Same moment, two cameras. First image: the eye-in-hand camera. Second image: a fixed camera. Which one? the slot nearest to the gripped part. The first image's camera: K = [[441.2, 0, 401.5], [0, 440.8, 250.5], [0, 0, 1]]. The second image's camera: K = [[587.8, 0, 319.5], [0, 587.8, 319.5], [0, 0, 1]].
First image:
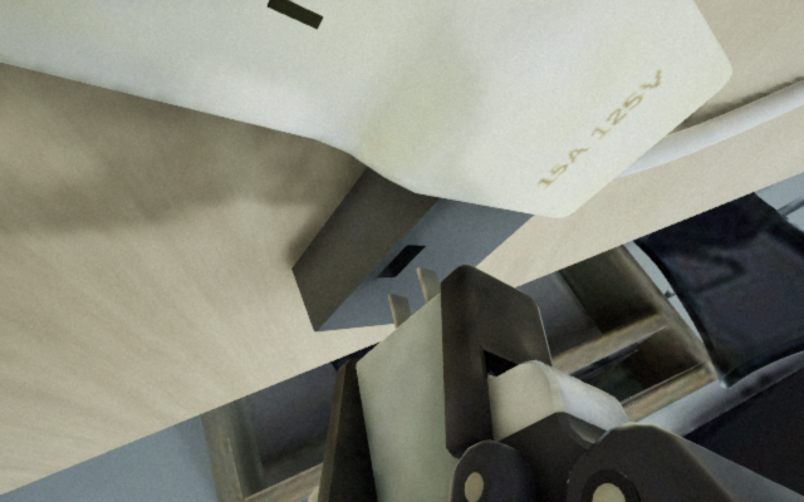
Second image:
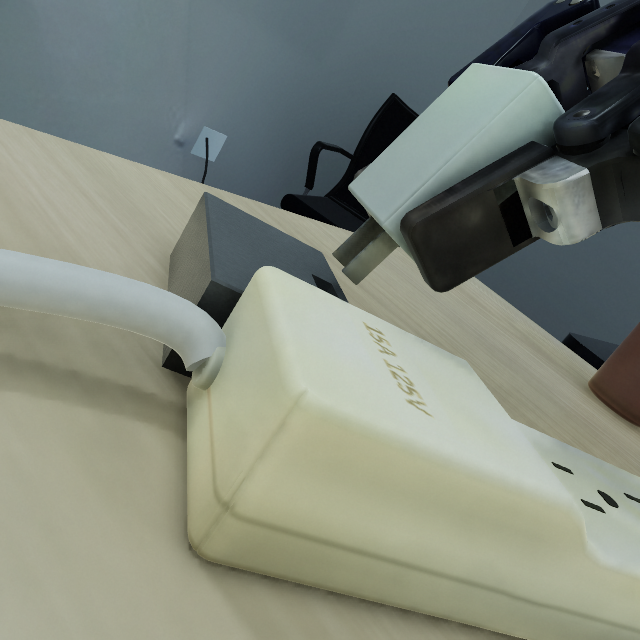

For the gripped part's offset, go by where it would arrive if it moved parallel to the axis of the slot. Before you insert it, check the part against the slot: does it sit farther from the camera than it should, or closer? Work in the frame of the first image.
Closer
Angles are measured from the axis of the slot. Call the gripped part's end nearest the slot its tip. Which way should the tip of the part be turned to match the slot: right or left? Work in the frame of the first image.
Left
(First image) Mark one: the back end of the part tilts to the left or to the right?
left
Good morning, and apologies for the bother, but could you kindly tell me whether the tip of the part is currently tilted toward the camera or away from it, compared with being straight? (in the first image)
Away
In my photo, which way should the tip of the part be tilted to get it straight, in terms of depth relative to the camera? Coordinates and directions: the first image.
Toward the camera
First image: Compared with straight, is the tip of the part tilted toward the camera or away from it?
The tip is tilted 11° away from the camera.
